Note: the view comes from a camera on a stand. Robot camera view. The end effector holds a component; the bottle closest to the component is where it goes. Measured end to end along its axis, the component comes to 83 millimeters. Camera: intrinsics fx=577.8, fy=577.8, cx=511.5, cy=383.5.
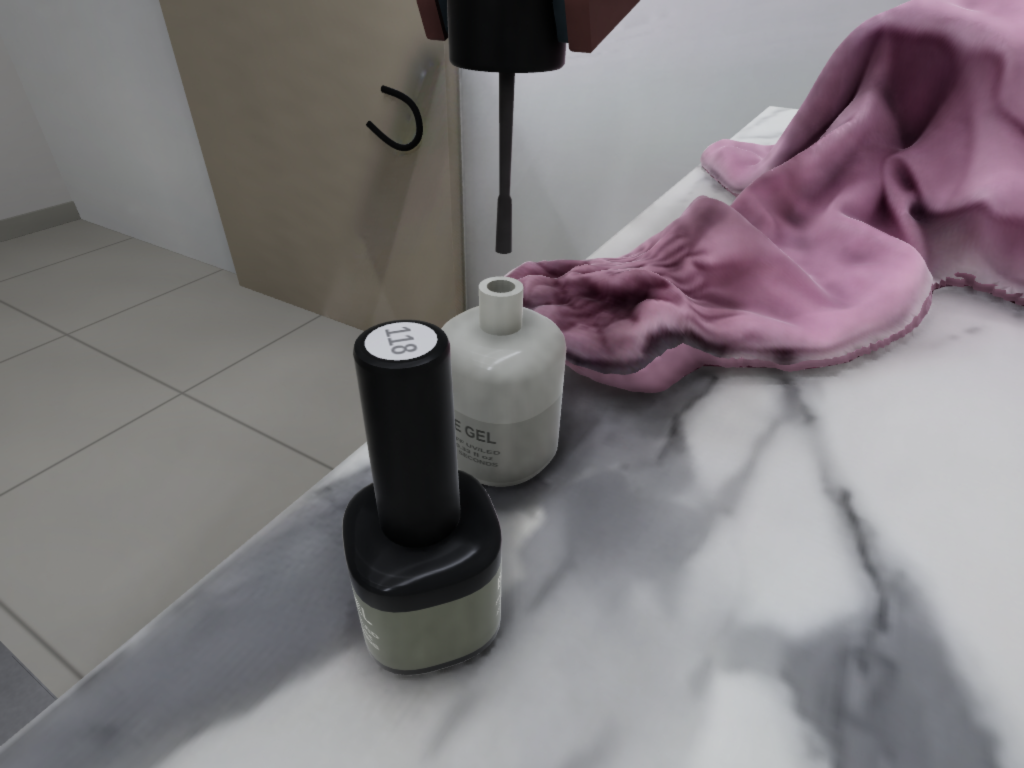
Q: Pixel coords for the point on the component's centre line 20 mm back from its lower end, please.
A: [505, 161]

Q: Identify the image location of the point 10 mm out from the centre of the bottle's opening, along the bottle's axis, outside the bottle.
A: [501, 248]

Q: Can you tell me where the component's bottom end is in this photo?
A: [503, 250]

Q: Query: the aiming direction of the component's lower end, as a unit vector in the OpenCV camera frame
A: [-0.03, 0.81, 0.59]

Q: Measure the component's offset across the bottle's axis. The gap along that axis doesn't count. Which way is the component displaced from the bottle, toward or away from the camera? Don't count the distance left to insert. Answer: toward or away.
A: toward

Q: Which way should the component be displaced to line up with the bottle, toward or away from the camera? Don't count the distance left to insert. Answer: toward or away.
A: away

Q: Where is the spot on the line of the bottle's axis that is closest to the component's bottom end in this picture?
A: [501, 243]

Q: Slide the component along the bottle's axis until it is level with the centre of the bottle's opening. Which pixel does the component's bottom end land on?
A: [503, 294]

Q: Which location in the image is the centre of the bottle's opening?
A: [501, 286]

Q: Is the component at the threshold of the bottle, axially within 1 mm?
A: no

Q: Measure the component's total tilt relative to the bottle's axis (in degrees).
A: 0.3
